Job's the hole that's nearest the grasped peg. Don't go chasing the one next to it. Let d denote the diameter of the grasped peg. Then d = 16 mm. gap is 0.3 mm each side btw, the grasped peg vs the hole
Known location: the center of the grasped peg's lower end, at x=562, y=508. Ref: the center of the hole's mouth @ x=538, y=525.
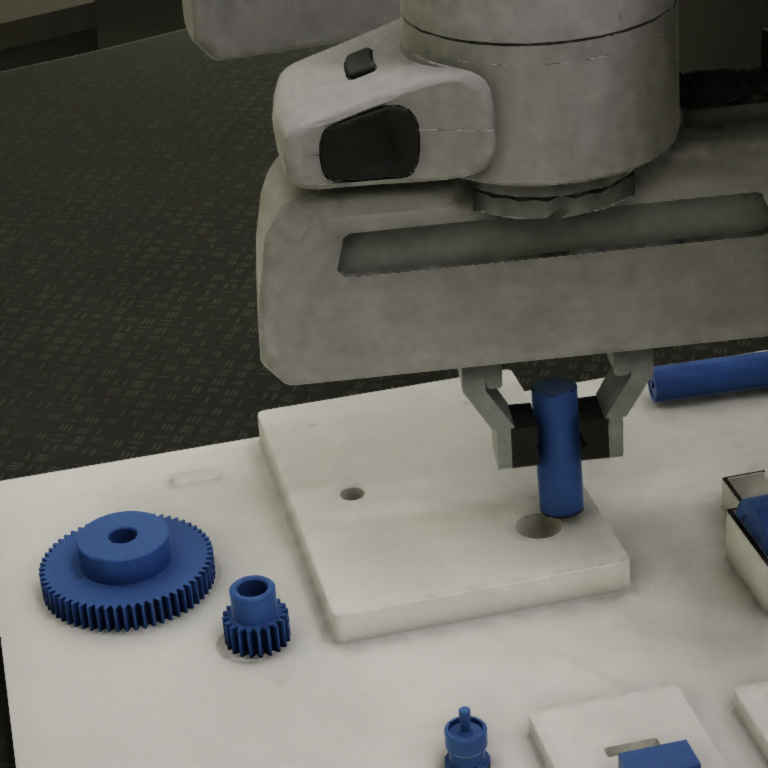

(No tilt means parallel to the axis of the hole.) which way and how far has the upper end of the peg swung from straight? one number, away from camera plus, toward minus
+4°

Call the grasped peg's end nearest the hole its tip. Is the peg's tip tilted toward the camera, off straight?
Yes.

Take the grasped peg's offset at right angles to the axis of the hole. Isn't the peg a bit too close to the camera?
No

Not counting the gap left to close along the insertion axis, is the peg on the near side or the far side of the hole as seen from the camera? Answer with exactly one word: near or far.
far

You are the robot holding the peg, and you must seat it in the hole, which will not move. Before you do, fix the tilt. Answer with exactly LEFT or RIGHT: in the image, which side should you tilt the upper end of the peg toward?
RIGHT
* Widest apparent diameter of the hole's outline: 47 px
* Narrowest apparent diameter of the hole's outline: 25 px
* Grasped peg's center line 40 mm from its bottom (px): x=555, y=408
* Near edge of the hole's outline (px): x=539, y=538
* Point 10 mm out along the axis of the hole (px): x=537, y=501
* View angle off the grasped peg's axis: 62°
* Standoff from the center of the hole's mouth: 1.5 mm
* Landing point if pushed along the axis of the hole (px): x=562, y=512
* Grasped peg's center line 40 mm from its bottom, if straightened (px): x=559, y=411
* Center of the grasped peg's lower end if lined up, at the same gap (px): x=538, y=521
